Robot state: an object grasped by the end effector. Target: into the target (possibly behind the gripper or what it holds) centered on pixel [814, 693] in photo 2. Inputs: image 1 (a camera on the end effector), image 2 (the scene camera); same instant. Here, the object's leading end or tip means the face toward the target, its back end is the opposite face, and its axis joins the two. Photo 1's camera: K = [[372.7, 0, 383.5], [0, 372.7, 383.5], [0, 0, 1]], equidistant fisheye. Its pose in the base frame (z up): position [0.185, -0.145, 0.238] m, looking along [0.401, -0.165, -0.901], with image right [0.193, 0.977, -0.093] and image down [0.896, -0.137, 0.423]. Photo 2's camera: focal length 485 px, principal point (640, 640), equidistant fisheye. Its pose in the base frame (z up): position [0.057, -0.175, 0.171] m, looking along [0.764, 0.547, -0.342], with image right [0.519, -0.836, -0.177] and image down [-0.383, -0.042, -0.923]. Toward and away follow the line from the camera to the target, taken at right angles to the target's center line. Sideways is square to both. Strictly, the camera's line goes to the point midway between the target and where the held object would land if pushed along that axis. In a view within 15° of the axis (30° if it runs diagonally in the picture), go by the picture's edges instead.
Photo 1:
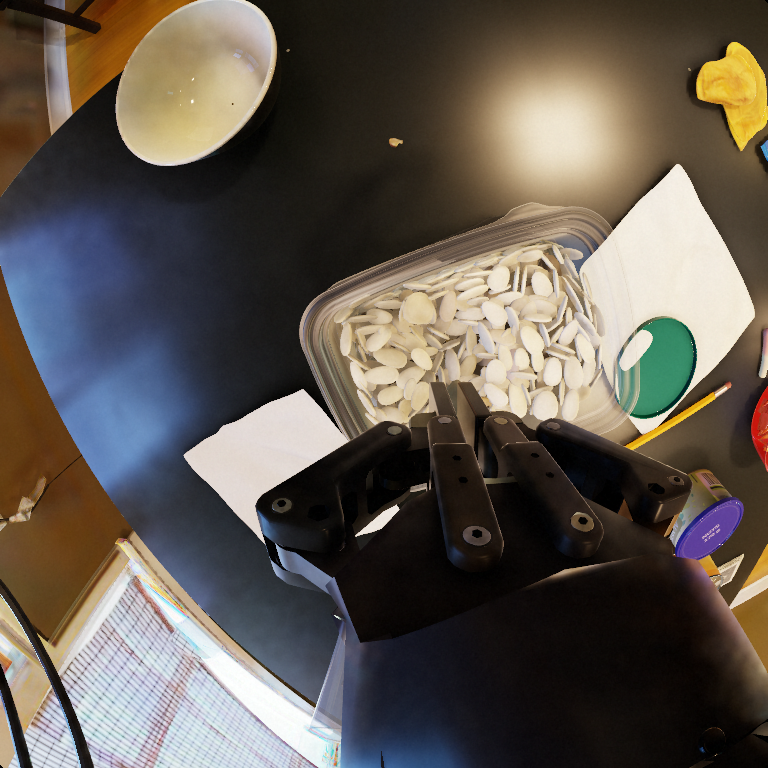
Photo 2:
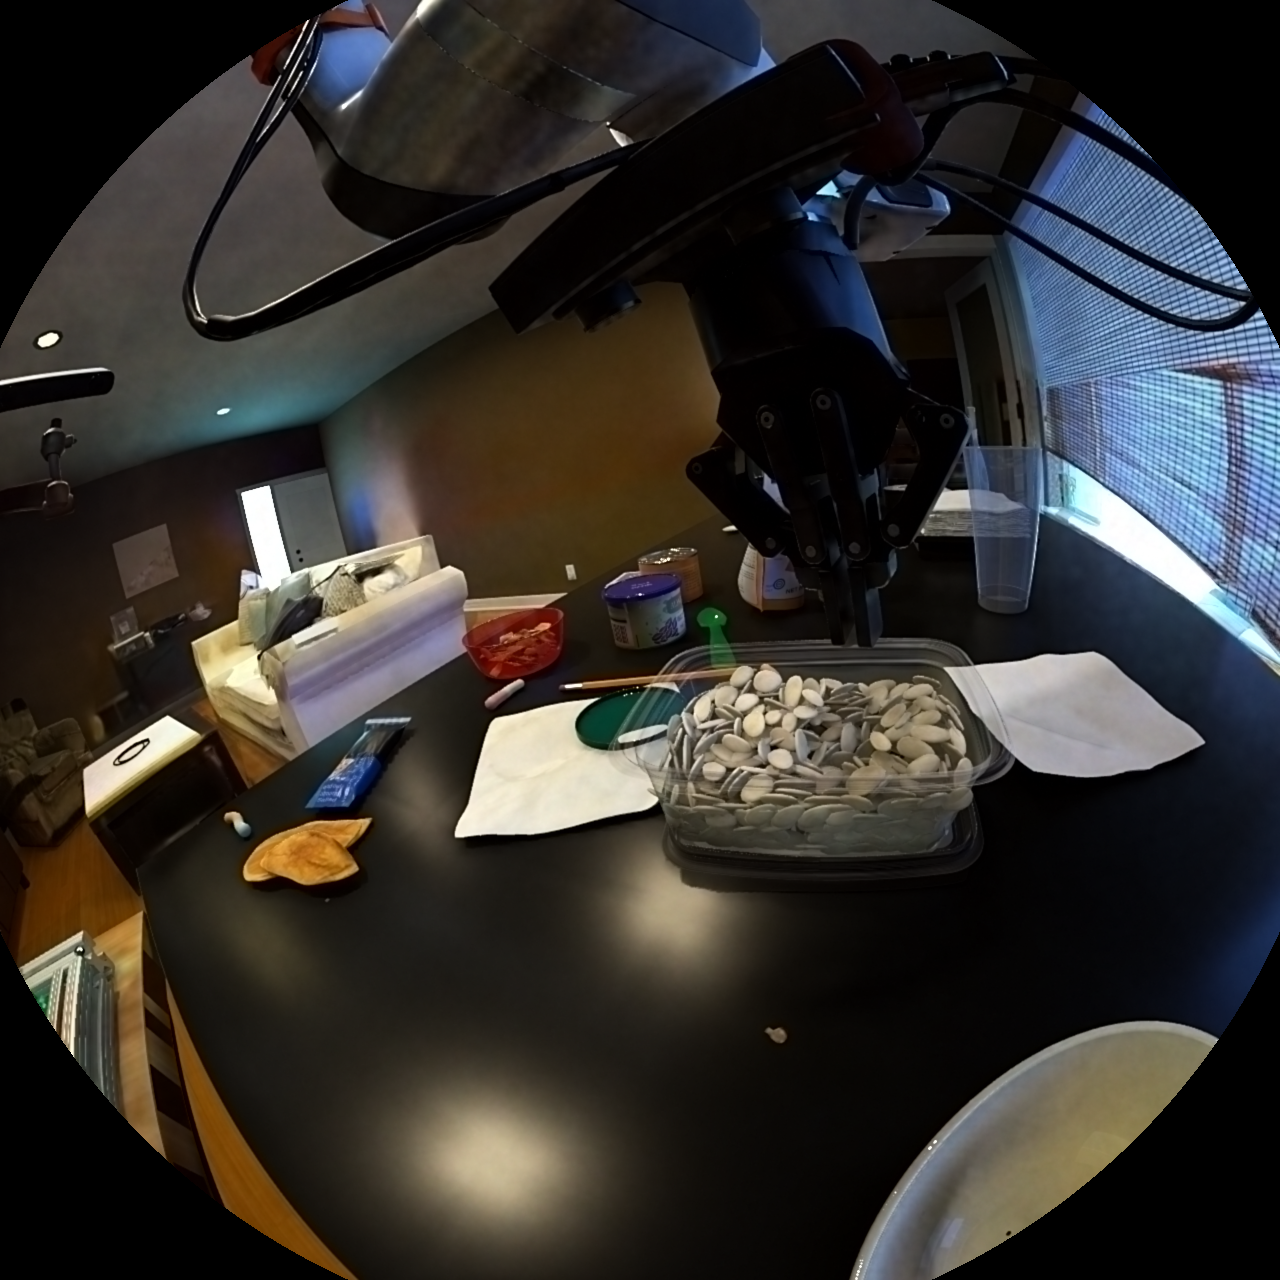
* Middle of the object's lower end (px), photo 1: (453, 400)
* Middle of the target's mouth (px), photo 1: (486, 370)
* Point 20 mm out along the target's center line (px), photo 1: (492, 385)
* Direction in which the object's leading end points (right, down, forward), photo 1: [-0.09, -0.22, 0.97]
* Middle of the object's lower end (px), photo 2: (854, 637)
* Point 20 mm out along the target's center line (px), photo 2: (813, 657)
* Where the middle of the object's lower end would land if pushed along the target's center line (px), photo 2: (854, 697)
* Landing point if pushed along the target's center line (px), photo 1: (448, 373)

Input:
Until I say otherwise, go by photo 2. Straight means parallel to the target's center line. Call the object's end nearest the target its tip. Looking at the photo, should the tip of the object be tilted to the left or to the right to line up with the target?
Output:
To the left.

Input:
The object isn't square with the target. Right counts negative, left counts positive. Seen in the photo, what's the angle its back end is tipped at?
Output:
14°

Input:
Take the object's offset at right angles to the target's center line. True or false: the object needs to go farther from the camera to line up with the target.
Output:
True

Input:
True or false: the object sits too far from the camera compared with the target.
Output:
False

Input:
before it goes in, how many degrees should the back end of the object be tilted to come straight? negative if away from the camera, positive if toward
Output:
-7°

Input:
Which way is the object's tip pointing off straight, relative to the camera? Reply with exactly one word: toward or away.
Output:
away

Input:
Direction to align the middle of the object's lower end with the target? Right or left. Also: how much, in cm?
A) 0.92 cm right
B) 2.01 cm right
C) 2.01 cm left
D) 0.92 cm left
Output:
C

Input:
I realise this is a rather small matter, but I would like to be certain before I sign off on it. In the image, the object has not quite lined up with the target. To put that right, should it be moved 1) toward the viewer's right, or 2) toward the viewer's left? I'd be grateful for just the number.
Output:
2
